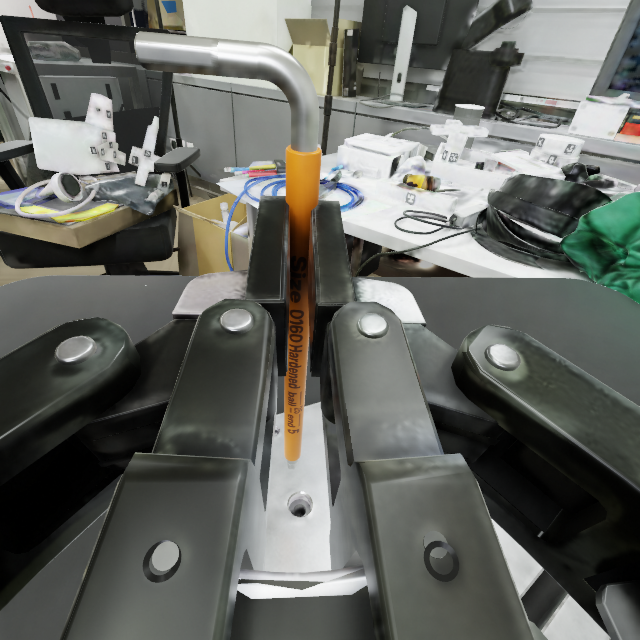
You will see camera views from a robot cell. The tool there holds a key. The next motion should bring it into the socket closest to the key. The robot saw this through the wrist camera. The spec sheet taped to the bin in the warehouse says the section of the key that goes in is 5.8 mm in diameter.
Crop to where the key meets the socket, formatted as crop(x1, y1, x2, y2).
crop(240, 420, 370, 550)
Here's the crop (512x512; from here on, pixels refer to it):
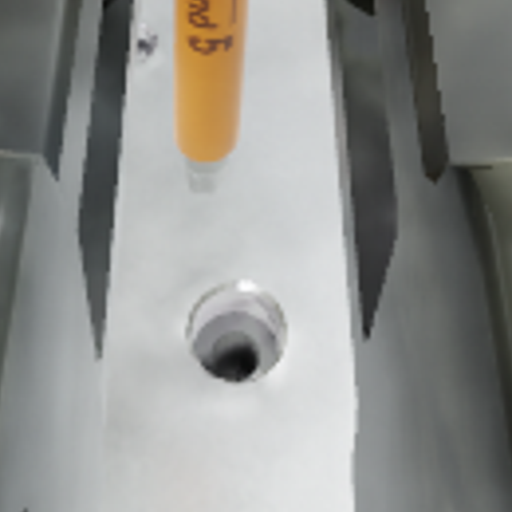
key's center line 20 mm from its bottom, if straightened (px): (209, 78)
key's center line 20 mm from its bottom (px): (207, 92)

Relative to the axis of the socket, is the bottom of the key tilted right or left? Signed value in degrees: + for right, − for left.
0

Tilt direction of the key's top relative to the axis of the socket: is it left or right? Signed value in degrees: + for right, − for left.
0
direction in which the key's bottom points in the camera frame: [-0.07, 0.75, 0.66]
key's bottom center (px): (205, 179)
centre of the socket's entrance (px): (236, 331)
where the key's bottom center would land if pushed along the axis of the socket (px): (200, 294)

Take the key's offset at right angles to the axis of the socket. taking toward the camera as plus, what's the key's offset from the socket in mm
-4.7 mm

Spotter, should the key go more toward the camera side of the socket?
Yes

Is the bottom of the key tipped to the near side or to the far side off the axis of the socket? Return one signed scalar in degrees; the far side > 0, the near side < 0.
5

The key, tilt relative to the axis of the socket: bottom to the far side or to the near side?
far side
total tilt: 5°
